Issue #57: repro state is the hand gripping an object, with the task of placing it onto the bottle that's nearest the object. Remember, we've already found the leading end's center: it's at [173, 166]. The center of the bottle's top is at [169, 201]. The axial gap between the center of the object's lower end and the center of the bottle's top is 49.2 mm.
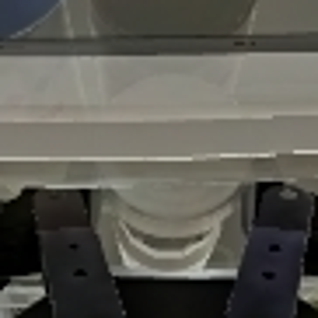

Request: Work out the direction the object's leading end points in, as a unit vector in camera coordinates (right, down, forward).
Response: [-0.04, 0.55, 0.83]
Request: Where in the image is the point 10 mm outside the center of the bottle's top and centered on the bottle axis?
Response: [170, 194]
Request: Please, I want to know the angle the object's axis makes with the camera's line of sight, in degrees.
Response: 20°
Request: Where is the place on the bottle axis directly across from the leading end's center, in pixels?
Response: [174, 158]
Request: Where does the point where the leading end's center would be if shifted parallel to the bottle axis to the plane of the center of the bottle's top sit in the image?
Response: [167, 208]
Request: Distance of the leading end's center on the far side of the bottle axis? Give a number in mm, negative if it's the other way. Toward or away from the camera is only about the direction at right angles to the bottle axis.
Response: -2.6
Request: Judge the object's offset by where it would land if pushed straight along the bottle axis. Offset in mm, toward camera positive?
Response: 2.6 mm
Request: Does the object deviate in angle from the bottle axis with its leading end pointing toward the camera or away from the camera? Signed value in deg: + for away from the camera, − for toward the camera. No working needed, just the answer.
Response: -1
